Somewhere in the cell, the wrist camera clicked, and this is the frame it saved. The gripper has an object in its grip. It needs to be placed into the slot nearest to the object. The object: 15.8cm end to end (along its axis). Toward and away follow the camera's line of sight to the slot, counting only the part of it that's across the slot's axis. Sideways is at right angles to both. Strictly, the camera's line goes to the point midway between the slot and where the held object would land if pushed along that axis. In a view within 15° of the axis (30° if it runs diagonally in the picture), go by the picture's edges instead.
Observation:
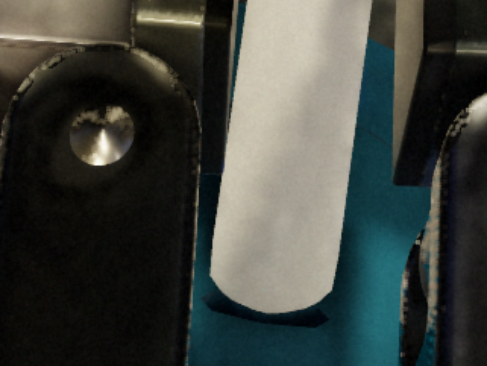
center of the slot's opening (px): (264, 311)
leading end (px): (269, 307)
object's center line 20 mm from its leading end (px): (279, 198)
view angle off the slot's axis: 17°
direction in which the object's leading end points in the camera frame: [-0.08, 0.72, 0.69]
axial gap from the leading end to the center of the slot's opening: 1.0 mm
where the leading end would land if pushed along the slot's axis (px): (267, 309)
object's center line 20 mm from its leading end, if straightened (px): (301, 249)
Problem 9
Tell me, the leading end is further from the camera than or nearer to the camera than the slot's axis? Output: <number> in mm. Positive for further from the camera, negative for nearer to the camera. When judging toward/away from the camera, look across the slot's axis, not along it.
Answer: 0.3
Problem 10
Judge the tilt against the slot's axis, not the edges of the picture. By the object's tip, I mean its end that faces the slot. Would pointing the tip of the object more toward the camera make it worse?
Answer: Yes
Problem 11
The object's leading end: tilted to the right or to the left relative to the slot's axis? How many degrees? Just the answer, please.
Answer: right, 12°
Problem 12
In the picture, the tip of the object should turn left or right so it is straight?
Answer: left
